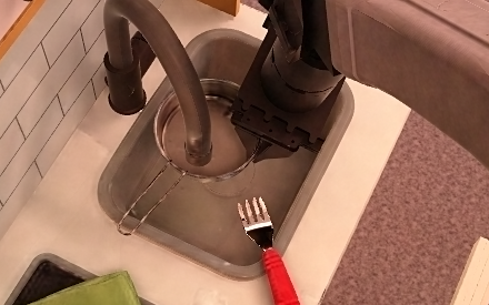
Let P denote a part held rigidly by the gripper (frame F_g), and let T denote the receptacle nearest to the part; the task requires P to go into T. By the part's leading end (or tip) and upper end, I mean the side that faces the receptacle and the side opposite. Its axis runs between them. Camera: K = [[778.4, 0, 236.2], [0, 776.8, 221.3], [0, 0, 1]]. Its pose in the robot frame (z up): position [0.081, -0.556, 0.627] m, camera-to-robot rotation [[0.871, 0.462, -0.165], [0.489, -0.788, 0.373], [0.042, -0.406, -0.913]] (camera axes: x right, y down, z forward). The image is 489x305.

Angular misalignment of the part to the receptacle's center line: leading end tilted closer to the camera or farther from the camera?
farther

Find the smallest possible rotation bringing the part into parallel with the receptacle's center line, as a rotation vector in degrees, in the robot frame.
[-4, -3, 0]

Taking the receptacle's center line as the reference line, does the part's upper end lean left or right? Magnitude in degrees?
0°

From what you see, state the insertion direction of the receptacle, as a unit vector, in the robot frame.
[0.00, 0.00, -1.00]
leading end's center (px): (209, 138)
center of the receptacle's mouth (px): (230, 142)
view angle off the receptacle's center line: 30°
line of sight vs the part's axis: 25°
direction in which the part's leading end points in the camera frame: [-0.04, 0.32, 0.95]
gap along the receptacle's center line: 5 mm
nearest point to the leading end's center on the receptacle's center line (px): (230, 139)
